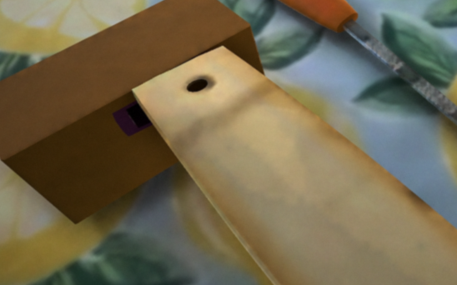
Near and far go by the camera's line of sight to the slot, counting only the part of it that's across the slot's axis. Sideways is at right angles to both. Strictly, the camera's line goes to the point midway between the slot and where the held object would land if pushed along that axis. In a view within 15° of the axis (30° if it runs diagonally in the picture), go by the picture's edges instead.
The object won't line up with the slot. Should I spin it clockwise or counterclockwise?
Spin it 3° counterclockwise.
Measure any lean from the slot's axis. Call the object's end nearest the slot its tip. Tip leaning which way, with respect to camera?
Away from the camera.
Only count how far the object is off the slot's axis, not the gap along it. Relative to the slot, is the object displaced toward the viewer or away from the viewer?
Toward the viewer
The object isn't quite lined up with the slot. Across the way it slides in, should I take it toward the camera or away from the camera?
away
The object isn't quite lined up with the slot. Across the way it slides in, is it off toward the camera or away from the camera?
toward
